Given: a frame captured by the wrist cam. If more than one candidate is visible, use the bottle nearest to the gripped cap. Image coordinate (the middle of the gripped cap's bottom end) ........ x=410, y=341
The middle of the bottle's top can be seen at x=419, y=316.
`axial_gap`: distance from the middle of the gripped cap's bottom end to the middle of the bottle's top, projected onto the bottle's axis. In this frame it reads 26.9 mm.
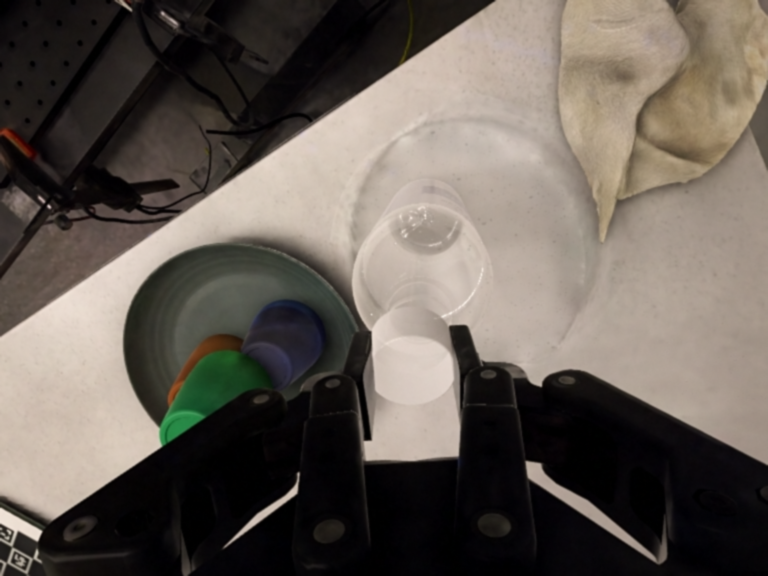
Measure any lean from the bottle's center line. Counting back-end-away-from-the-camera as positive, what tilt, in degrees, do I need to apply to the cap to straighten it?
-12 degrees
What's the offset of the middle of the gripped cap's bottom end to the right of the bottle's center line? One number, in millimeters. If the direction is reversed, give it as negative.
-3
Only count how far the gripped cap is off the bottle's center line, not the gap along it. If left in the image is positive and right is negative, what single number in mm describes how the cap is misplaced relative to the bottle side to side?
+3 mm
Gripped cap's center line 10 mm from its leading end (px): x=411, y=358
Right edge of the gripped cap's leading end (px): x=451, y=343
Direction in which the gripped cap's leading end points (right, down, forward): [0.02, -0.49, 0.87]
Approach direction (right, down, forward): [0.09, -0.29, 0.95]
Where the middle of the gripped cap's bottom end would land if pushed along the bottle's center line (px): x=413, y=315
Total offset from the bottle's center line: 3 mm
